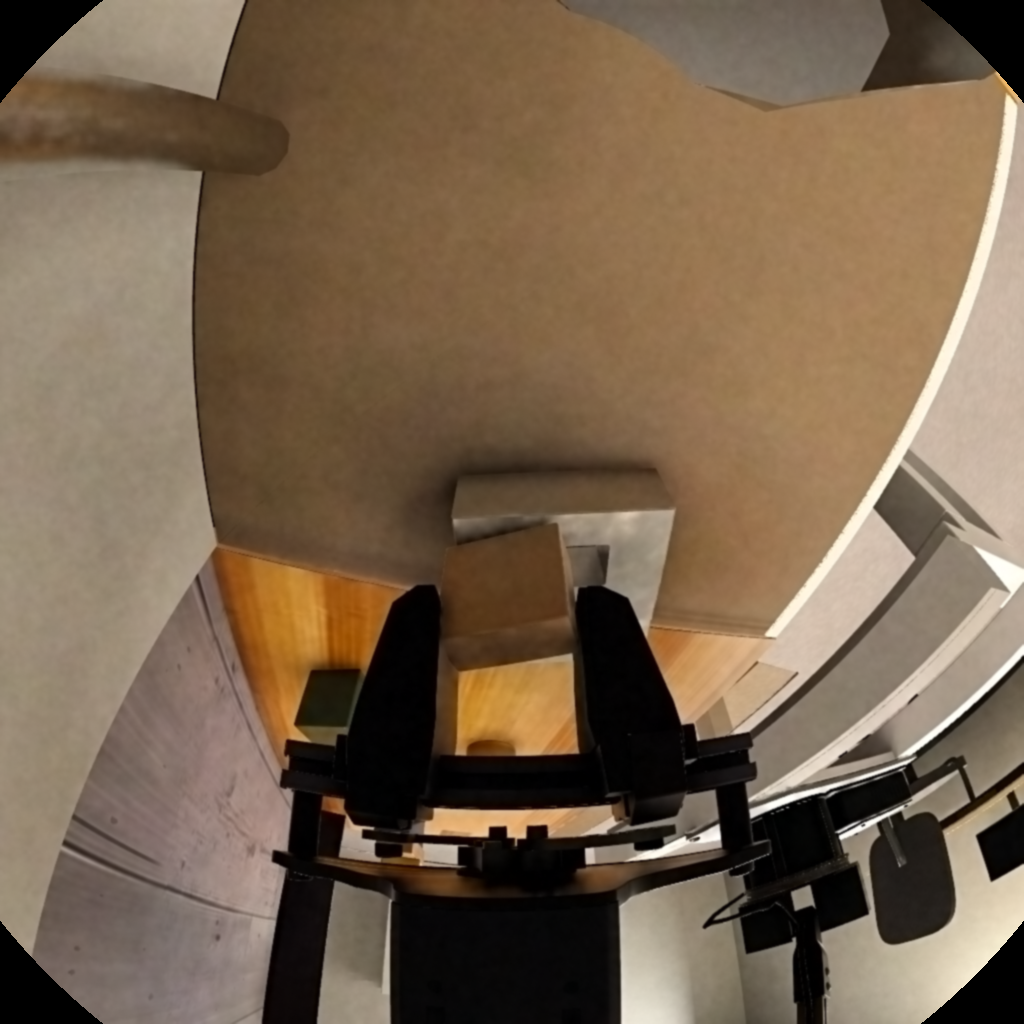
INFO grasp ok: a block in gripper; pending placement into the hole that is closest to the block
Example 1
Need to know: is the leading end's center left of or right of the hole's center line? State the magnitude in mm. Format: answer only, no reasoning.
Left, 11.4 mm

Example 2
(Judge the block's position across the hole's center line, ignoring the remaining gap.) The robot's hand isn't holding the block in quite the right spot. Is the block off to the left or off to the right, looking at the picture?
It's off to the left.

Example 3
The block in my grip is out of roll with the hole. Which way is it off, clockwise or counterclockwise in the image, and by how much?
Counterclockwise, by 15°.

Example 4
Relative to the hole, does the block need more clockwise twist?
Yes.

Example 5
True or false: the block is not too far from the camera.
True

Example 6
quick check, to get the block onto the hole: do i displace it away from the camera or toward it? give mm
away from the camera, 7.9 mm

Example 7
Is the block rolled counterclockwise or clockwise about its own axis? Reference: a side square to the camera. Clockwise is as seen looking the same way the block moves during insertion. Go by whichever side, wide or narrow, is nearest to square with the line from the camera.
Counterclockwise

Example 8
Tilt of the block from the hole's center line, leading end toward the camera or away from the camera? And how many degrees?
Toward, 4 deg

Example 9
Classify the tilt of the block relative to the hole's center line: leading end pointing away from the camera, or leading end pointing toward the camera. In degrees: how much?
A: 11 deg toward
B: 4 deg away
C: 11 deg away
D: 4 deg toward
D

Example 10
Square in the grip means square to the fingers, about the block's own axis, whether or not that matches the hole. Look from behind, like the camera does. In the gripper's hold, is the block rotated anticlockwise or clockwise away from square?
It's rotated anticlockwise by 15 degrees.

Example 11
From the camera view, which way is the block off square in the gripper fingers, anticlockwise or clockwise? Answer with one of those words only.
anticlockwise

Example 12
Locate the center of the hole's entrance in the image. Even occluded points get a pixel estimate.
[552, 568]

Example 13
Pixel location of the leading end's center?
[508, 553]

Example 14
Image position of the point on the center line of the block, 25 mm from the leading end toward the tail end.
[508, 633]

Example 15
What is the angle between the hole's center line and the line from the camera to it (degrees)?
43 deg

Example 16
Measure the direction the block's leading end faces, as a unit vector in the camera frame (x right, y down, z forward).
[0.00, -0.64, 0.77]

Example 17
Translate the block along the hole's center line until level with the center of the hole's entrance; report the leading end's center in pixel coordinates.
[508, 548]

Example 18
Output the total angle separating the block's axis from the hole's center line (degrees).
4 deg
